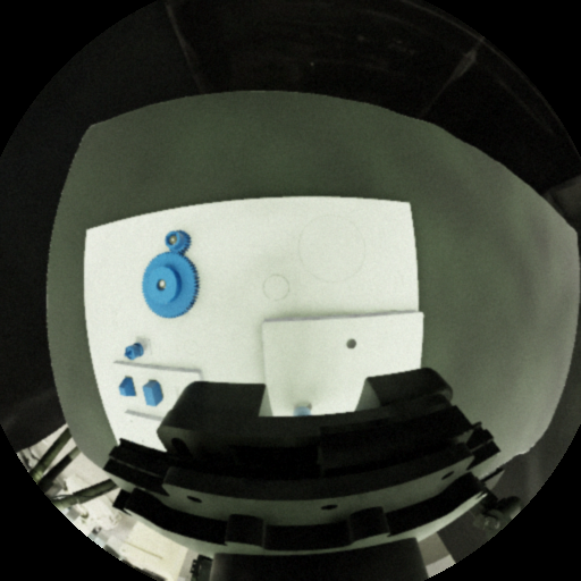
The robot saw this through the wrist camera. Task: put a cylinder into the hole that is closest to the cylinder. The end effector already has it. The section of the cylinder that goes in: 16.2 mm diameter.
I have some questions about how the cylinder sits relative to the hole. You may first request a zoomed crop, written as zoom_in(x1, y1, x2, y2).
zoom_in(260, 320, 380, 440)
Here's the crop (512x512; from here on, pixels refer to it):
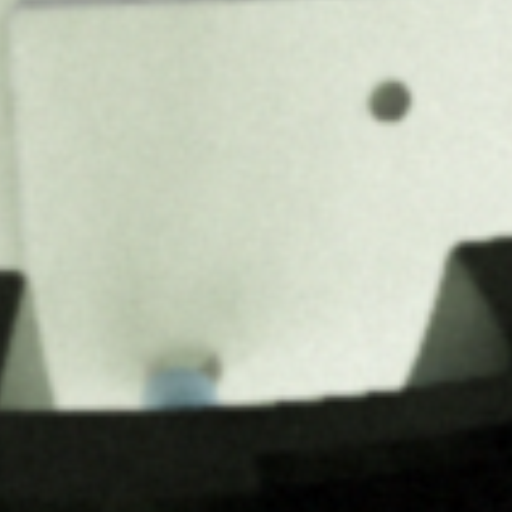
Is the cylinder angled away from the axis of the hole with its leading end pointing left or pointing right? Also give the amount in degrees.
Hard to tell from this view: somewhere between 13° left and 17° right. I'd look again from closer, or from another side.
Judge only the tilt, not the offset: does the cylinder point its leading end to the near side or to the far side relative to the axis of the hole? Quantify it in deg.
Hard to tell from this view: somewhere between 7° to the far side and 38° to the far side. A closer look or another angle would help.
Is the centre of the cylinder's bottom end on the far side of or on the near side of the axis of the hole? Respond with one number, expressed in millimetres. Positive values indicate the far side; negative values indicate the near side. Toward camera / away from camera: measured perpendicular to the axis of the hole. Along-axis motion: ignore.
-2
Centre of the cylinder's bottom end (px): (179, 402)
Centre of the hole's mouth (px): (183, 373)
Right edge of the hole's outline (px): (222, 367)
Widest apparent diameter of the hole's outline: 79 px
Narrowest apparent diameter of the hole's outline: 64 px
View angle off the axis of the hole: 31°
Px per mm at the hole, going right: 4.7
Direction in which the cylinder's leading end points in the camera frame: [0.02, 0.26, 0.96]
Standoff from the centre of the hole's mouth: 14 mm
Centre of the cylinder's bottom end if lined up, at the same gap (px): (188, 408)
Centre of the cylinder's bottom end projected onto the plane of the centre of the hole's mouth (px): (175, 367)
